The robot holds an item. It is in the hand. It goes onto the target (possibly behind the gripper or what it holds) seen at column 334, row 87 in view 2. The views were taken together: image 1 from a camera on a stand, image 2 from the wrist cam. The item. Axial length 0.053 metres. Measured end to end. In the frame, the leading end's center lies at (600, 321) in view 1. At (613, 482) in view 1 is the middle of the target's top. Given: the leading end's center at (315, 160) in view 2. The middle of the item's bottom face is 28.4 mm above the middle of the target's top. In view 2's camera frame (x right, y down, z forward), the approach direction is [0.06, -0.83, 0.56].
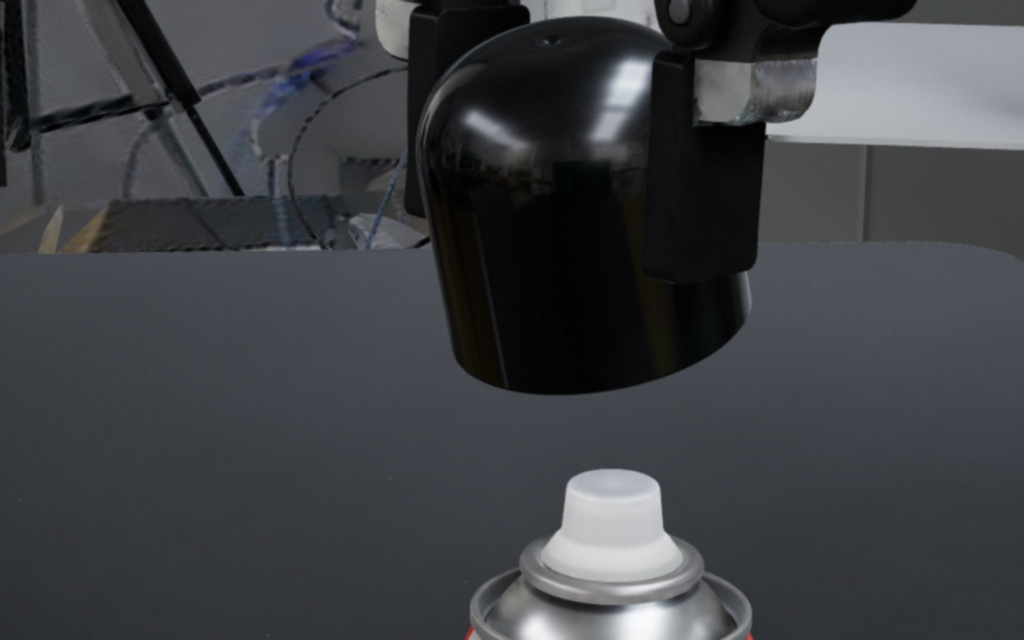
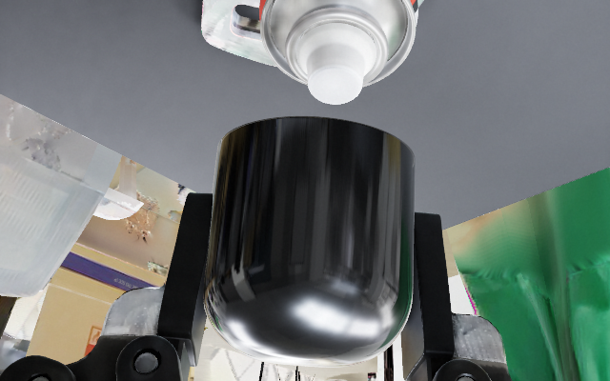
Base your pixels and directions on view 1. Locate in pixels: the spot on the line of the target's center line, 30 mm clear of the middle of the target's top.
(616, 317)

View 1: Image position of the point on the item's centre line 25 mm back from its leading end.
(577, 191)

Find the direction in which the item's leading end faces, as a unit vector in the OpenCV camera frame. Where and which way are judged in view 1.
[0.17, 0.88, 0.44]

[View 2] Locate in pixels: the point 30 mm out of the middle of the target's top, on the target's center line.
(331, 167)

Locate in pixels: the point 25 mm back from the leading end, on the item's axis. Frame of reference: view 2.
(309, 251)

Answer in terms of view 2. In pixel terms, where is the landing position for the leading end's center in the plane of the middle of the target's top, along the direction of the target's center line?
(320, 84)

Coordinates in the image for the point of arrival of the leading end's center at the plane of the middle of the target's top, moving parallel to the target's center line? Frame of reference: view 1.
(597, 476)

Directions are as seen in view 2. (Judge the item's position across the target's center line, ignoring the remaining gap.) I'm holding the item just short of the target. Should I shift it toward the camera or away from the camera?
I should shift it away from the camera.

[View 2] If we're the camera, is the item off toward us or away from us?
toward us

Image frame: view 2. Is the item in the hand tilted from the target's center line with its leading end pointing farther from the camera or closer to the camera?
closer

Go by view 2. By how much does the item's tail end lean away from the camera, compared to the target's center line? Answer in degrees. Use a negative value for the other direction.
15

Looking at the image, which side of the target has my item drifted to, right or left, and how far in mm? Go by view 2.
Left, 4.2 mm

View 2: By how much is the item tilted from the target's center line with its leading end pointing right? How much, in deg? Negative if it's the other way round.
1

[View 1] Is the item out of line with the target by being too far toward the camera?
No
